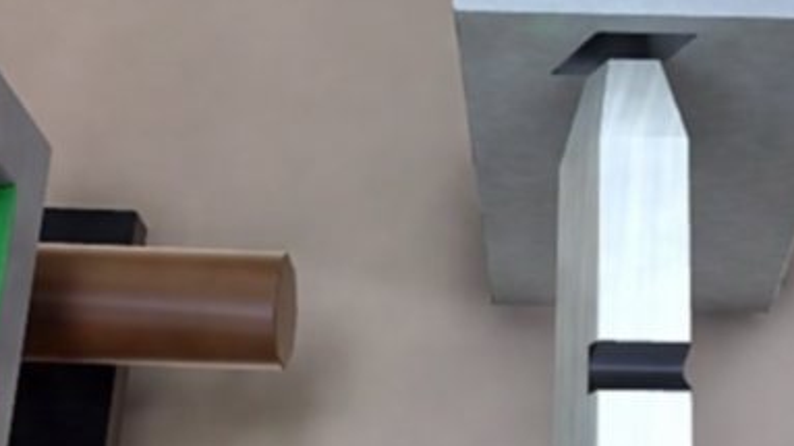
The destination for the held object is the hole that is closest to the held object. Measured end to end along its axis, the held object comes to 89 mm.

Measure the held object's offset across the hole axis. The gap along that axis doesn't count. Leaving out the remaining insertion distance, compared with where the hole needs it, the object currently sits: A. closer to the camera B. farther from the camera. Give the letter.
B
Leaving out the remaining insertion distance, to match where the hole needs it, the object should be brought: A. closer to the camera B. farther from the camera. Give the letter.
A
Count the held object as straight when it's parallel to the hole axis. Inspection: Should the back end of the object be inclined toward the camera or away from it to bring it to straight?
The back end should be inclined 3° away from the camera.
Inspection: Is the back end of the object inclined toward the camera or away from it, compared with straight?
The back end is inclined 3° toward the camera.
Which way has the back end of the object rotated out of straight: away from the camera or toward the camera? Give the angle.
Toward the camera, 3°
